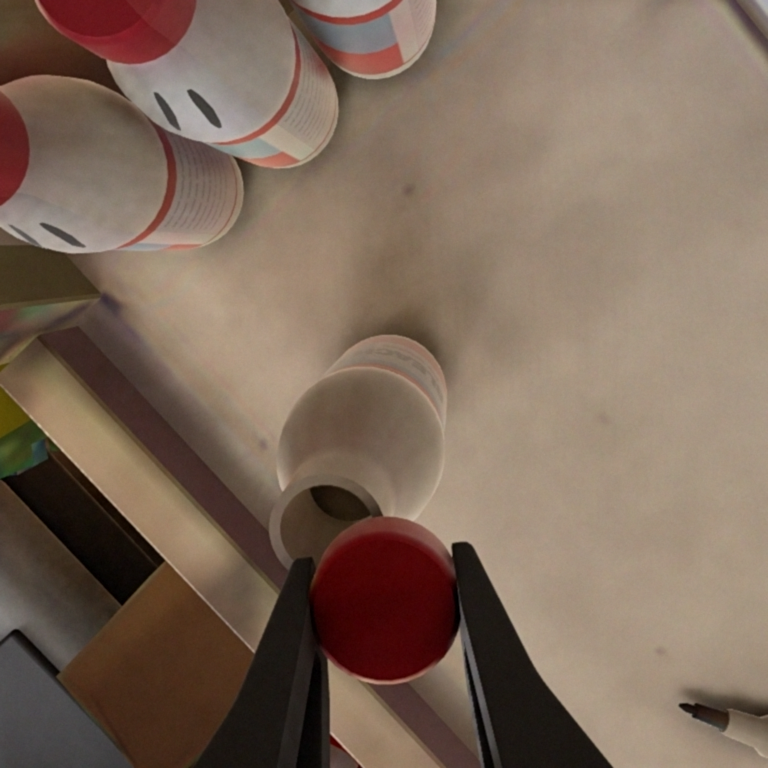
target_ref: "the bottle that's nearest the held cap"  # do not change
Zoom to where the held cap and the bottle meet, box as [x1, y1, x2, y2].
[200, 360, 590, 750]
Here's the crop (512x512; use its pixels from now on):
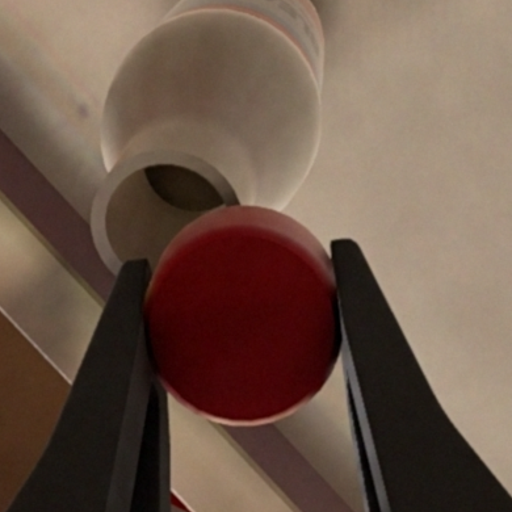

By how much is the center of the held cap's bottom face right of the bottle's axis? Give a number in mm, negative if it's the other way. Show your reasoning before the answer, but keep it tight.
Leading end at [245, 298], bottle at [167, 224]
Gap along the axis ≈ 4.5 mm
Pushed straight on, it lands at [248, 285]
Its miss has a component of 95.5 px right
Scale that way ≈ 7.31 px/mm
Offset = 95.5 / 7.31 = 13.1 mm
=> 13.1

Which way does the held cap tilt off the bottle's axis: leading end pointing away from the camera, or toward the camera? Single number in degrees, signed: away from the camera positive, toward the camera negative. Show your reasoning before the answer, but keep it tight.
Leading end at [245, 298]
10 mm back along its center line: [243, 318]
If it were straight, that would be at [239, 332]
The difference has a component of 13.3 px toward the camera
At about 7.54 px/mm, that's 13.3 / 7.54 = 1.8 mm
Its tail end leans asin(1.8 / 10) = 10° that way, so its leading end points away from the camera
=> 10

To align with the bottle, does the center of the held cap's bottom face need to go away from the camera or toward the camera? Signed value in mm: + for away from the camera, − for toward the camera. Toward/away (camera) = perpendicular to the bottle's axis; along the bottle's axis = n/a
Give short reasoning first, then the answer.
Leading end at [245, 298], bottle at [167, 224]
Gap along the axis ≈ 4.5 mm
Pushed straight on, it lands at [248, 285]
Its miss has a component of 33.9 px away from the camera
Scale that way ≈ 6.9 px/mm
Offset = 33.9 / 6.9 = 4.9 mm
=> -4.9
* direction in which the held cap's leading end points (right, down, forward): [0.04, 0.00, 1.00]
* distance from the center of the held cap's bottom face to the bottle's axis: 14.0 mm
